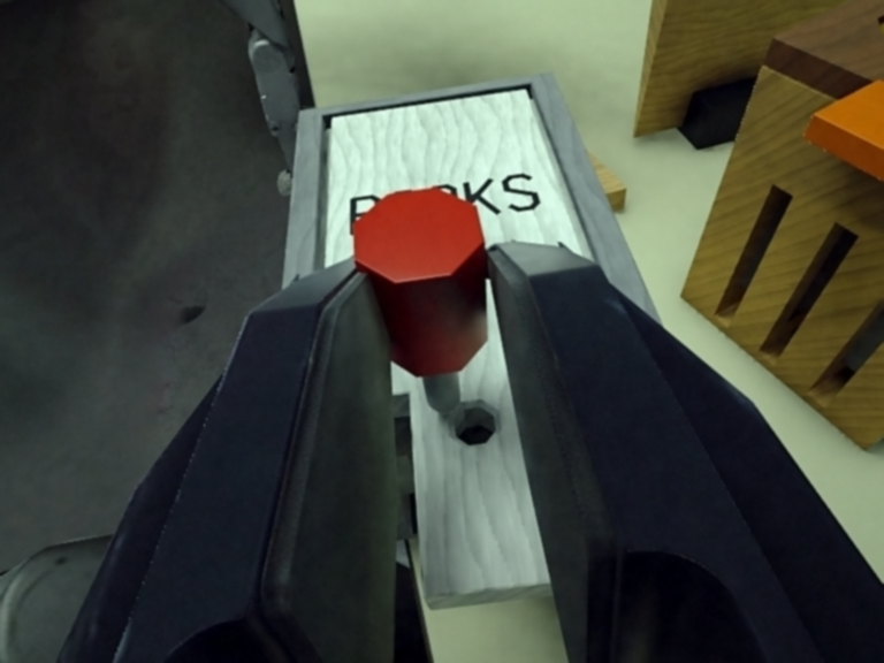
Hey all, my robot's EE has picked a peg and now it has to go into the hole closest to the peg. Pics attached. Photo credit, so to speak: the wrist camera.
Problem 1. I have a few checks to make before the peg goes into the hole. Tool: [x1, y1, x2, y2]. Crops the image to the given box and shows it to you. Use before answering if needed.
[350, 310, 530, 490]
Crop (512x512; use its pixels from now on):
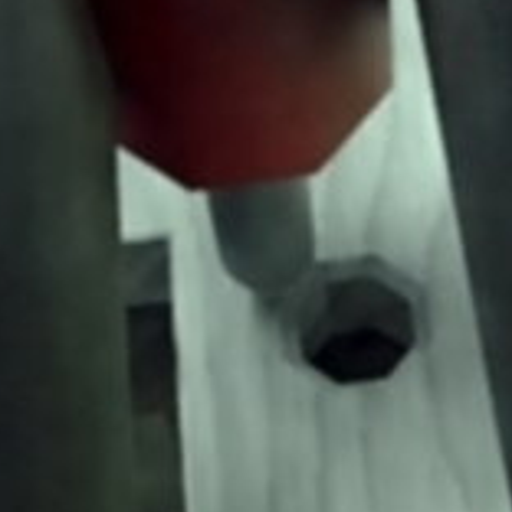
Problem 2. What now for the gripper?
Move the peg 5 mm right and 4 mm toward the camera. Then push it straight in.
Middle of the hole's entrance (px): (354, 321)
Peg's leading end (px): (272, 277)
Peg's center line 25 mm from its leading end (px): (233, 39)
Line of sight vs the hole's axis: 28.0 deg
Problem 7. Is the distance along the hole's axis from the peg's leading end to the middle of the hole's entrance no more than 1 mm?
Yes
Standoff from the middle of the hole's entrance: 0 mm
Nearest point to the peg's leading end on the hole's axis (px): (353, 319)
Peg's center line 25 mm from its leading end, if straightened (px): (223, 31)
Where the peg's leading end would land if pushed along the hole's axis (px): (272, 279)
